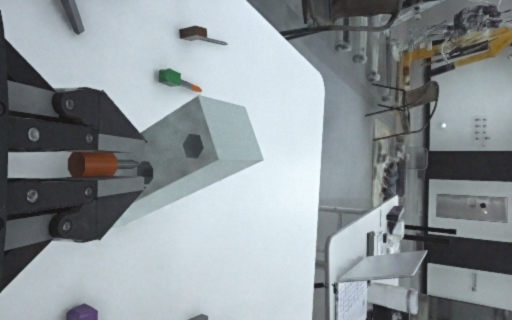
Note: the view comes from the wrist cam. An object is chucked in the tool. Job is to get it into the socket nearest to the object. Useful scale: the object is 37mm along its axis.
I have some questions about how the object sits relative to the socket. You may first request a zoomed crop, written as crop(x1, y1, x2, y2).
crop(60, 90, 200, 230)
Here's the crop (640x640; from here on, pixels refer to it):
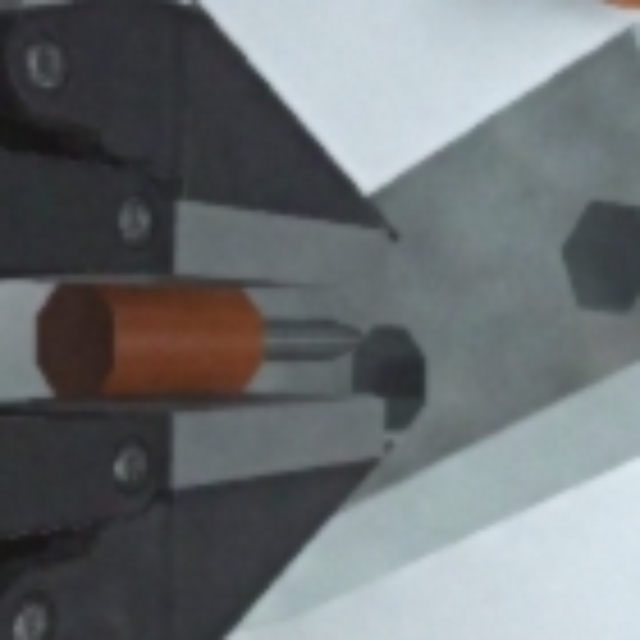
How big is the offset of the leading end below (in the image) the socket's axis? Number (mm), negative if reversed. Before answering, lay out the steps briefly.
Leading end at (360, 339), socket at (388, 379)
Gap along the axis ≈ 7.8 mm
Pushed straight in, it lands at (411, 339)
Its miss has a component of 40.2 px toward the top of the picture
Scale that way ≈ 8.13 px/mm
Offset = 40.2 / 8.13 = 4.9 mm
Answer: -4.9
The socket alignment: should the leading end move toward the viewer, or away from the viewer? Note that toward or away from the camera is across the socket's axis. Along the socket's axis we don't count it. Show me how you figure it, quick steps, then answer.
Leading end at (360, 339), socket at (388, 379)
Gap along the axis ≈ 7.8 mm
Pushed straight in, it lands at (411, 339)
Its miss has a component of 23.5 px toward the viewer
Scale that way ≈ 5.69 px/mm
Offset = 23.5 / 5.69 = 4.1 mm
Answer: away
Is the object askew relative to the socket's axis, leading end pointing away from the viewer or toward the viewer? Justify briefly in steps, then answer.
Leading end at (360, 339)
30 mm back along its center line: (136, 340)
If it were straight, that would be at (125, 340)
The difference has a component of 10.7 px toward the viewer
At about 6.03 px/mm, that's 10.7 / 6.03 = 1.8 mm
Its back end leans asin(1.8 / 30) = 3° that way, so its leading end points away from the viewer
Answer: away
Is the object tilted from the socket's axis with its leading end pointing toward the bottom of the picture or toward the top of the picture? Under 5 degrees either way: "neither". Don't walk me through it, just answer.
neither
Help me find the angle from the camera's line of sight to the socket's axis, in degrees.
48
